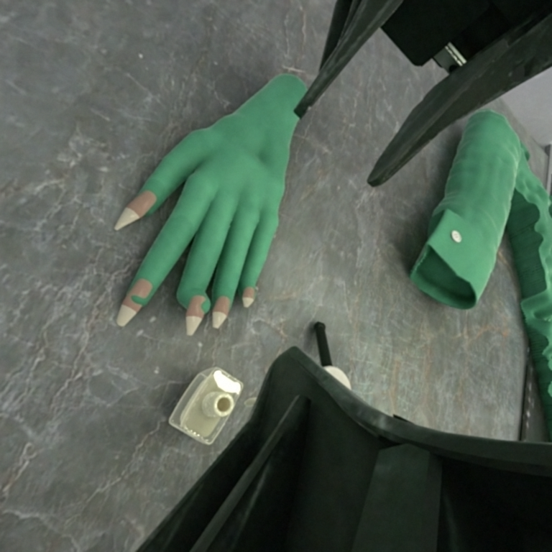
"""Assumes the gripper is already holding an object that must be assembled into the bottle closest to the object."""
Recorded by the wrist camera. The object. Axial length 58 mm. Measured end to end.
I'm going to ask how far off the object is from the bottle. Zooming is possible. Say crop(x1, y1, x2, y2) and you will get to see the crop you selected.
crop(180, 340, 280, 440)
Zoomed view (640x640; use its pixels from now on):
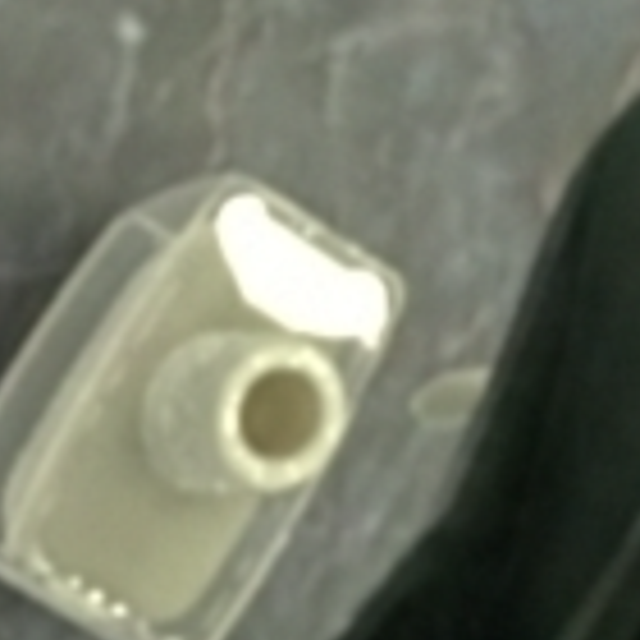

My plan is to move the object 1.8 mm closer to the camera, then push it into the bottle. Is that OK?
Not yet. Swing the object's back end 3 deg down in the image and 3 deg closer to the camera, pivoting on its leading end. Then make that move, and guide it straight in.
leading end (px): (426, 403)
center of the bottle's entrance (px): (280, 413)
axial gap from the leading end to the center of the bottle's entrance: 22.1 mm
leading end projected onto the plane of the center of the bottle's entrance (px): (302, 404)
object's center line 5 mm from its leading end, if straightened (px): (459, 402)
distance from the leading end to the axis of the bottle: 1.9 mm
